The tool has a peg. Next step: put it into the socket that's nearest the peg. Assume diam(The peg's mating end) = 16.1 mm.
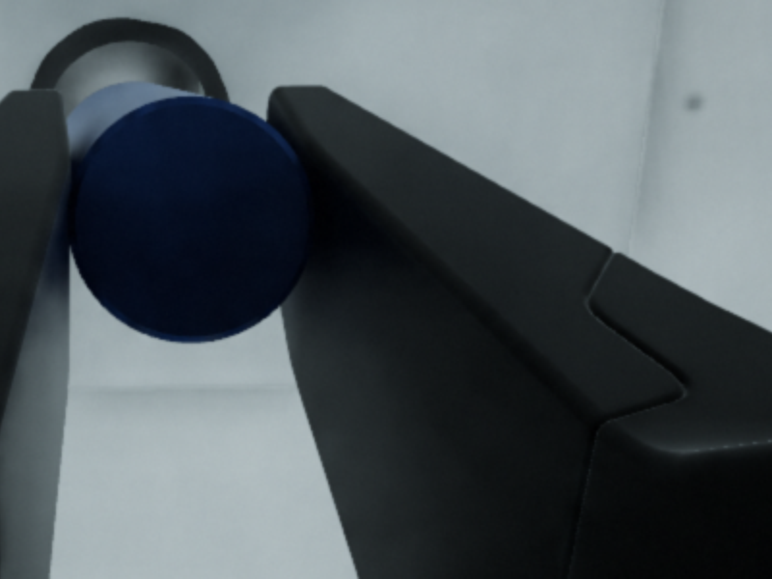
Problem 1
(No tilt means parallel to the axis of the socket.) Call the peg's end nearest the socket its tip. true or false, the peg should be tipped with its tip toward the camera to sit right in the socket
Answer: true
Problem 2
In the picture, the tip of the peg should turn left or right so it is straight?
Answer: right
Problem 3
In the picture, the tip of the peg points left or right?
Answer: left
